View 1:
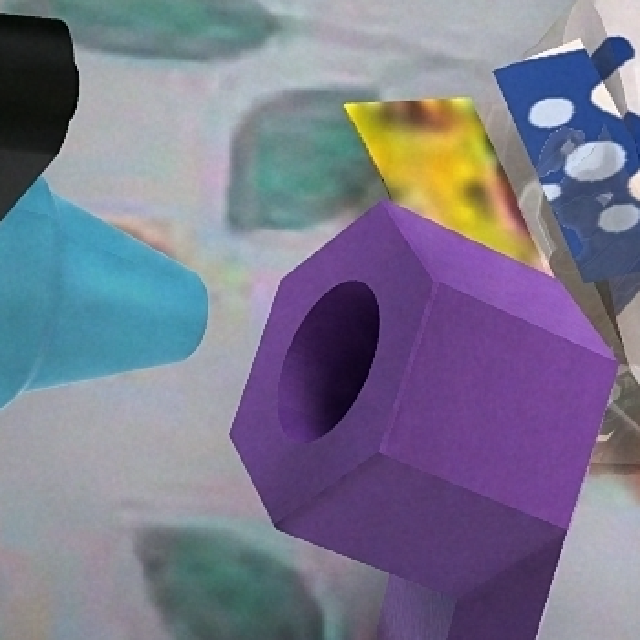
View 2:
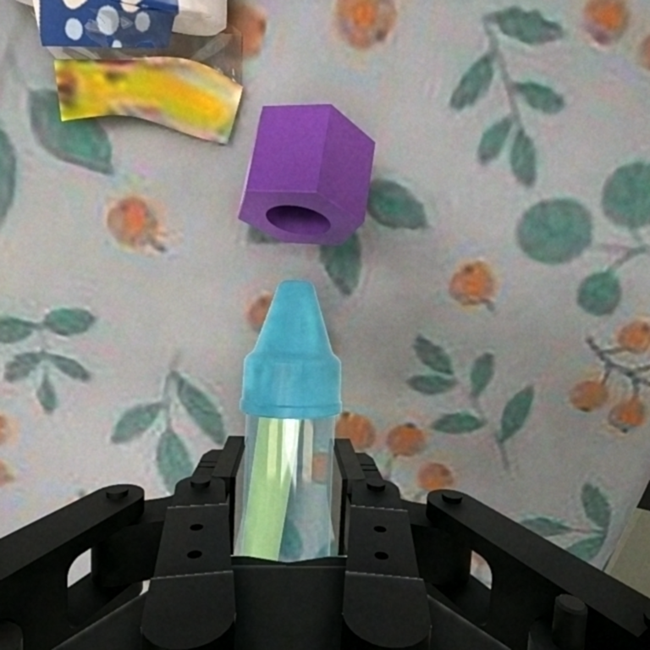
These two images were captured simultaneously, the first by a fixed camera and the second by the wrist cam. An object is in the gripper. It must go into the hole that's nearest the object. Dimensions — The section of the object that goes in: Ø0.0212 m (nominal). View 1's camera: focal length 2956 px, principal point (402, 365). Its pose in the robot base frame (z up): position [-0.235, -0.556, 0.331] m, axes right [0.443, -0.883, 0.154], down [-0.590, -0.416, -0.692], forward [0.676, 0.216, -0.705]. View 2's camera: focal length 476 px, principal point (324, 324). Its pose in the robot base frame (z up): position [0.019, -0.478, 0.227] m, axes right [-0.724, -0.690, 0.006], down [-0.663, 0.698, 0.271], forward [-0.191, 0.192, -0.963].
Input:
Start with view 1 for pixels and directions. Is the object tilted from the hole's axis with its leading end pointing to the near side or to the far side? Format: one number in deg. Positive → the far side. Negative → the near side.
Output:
-1
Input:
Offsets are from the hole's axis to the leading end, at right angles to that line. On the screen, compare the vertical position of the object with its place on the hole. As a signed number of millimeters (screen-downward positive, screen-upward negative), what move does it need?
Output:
-1.6 mm
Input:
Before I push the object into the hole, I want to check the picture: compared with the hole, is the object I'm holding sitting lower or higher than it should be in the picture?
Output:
lower
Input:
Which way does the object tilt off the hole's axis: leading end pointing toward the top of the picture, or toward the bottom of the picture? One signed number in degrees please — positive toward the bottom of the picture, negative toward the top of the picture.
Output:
-13
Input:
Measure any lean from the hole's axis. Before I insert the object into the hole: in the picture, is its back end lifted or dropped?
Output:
Dropped
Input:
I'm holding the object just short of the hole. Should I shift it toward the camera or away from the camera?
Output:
I should shift it away from the camera.
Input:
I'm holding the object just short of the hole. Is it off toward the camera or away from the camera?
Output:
It's off toward the camera.
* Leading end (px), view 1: (191, 317)
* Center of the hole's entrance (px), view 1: (327, 361)
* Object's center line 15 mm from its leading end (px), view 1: (80, 299)
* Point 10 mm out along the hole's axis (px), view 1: (264, 334)
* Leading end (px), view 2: (296, 282)
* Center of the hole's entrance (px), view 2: (298, 221)
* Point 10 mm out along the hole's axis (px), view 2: (293, 248)
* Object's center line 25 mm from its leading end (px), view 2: (293, 357)
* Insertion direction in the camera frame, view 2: [0.15, -0.96, 0.22]
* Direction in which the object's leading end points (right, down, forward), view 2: [0.04, -1.00, 0.03]
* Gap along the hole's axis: 21.5 mm
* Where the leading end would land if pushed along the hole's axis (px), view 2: (306, 222)
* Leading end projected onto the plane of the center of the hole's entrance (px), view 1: (330, 376)
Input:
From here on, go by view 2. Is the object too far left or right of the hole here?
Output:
right
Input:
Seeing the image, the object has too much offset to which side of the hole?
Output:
The right
